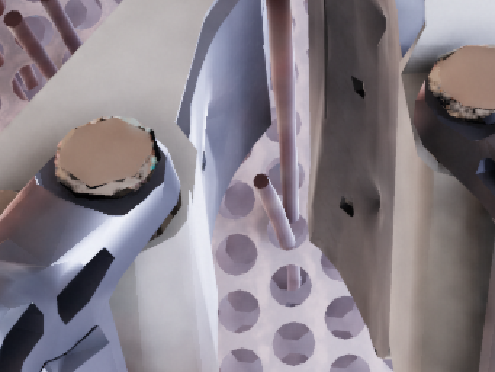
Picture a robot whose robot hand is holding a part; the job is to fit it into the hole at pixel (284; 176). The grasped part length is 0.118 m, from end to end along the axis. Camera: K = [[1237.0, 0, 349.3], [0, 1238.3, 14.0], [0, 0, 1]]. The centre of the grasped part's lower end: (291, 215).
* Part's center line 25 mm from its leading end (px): (288, 178)
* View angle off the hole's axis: 16°
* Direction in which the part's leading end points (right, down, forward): [-0.03, 0.40, 0.91]
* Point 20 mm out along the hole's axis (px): (283, 145)
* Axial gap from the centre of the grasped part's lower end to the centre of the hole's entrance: 4.1 mm
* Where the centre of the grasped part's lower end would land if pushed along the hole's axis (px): (291, 220)
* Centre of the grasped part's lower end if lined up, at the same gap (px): (284, 170)
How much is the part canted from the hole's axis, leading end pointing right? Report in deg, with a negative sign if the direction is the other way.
0
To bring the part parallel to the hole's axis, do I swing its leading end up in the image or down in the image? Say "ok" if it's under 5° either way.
ok
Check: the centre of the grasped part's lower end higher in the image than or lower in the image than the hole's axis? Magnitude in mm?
8.9 mm lower
